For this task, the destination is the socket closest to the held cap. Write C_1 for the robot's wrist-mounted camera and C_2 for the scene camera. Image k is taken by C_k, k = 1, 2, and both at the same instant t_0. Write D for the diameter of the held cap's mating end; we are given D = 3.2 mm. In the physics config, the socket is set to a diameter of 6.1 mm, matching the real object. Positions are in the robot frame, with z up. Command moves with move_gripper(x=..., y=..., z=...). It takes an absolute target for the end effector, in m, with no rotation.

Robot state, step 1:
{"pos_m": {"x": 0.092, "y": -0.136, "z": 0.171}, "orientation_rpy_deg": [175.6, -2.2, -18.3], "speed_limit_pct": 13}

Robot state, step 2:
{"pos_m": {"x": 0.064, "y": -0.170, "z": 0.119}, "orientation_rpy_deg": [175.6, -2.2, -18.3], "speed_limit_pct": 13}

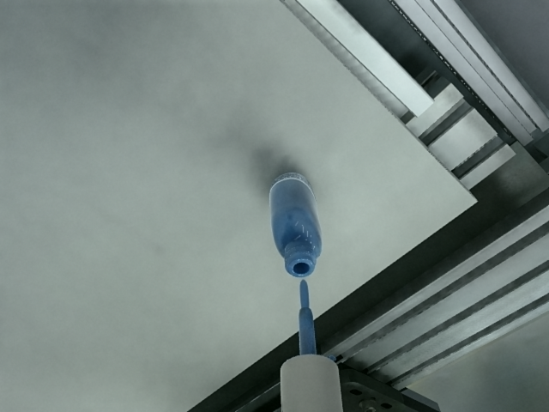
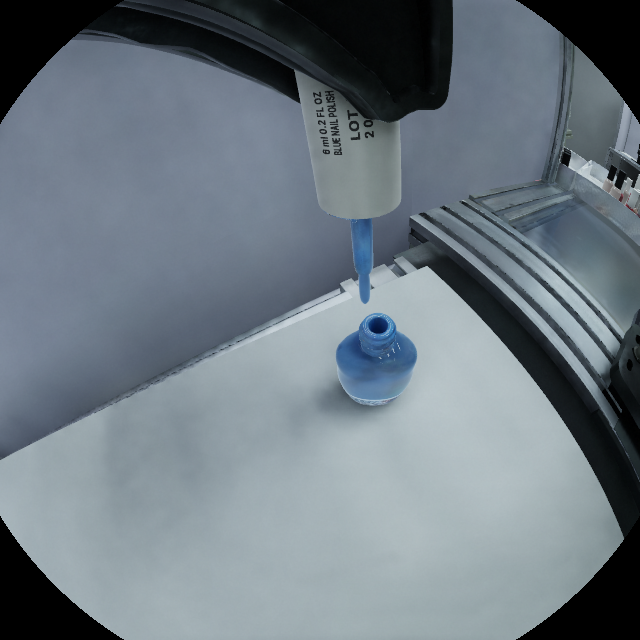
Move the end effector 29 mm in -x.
move_gripper(x=0.035, y=-0.170, z=0.119)

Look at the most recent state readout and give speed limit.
13%

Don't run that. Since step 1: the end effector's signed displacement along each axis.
{"x": -0.028, "y": -0.034, "z": -0.052}

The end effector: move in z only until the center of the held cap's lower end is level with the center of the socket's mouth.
move_gripper(x=0.064, y=-0.170, z=0.109)
